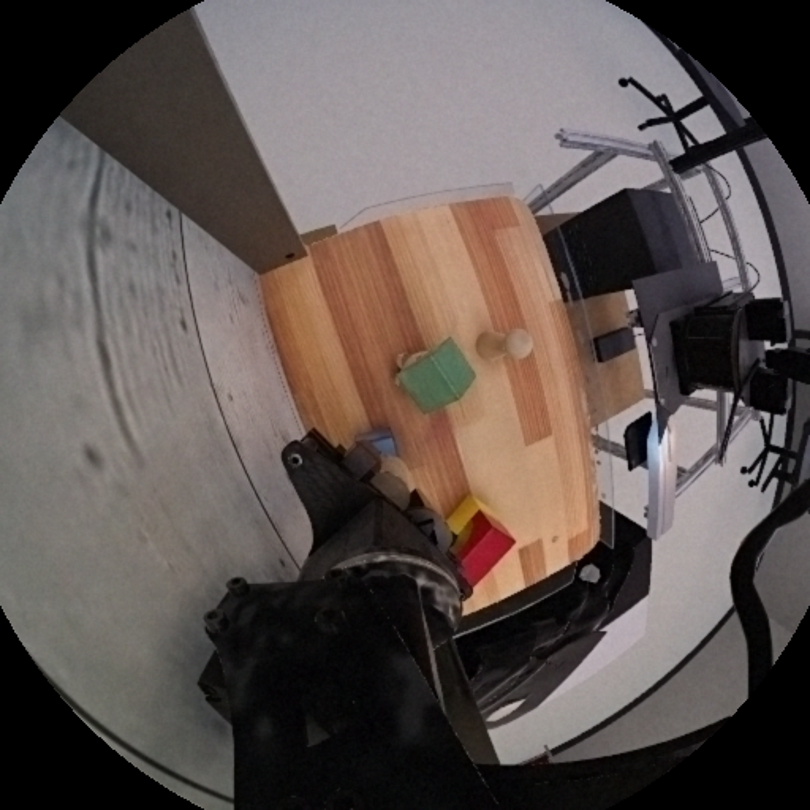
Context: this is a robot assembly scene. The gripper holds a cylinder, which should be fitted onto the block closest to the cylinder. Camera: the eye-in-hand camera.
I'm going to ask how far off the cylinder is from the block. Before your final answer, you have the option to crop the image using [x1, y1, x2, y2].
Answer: [280, 400, 440, 560]
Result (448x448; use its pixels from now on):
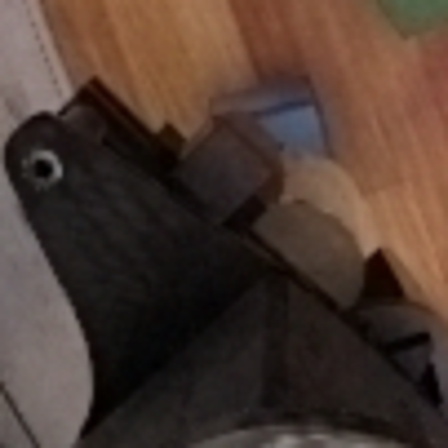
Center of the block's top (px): [277, 167]
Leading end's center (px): [294, 212]
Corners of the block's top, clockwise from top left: [204, 126], [319, 96], [347, 206], [237, 235]
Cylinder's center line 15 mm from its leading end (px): [290, 240]
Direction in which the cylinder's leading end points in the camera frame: [0.00, -0.16, 0.99]
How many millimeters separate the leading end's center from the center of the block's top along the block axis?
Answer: Hard to tell from this far: probably 19 to 42 mm. A closer look would settle it.
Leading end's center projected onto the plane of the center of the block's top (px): [285, 169]
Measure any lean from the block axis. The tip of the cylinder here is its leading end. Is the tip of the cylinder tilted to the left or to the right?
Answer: The tip is tilted to the right.
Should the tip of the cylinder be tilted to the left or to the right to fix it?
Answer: The tip should be tilted to the left.
